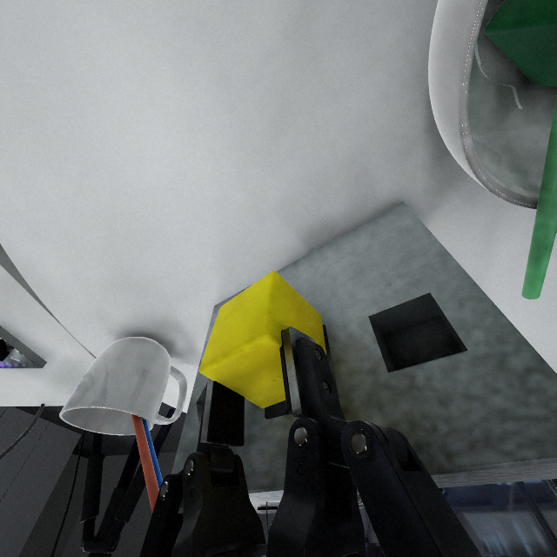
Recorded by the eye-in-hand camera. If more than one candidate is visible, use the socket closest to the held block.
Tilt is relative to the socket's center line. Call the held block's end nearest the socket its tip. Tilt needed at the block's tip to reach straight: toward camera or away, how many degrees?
Away, 8°
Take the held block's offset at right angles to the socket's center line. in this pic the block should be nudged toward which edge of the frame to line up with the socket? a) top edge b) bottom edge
b
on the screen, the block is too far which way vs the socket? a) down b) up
b
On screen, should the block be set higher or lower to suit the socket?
lower
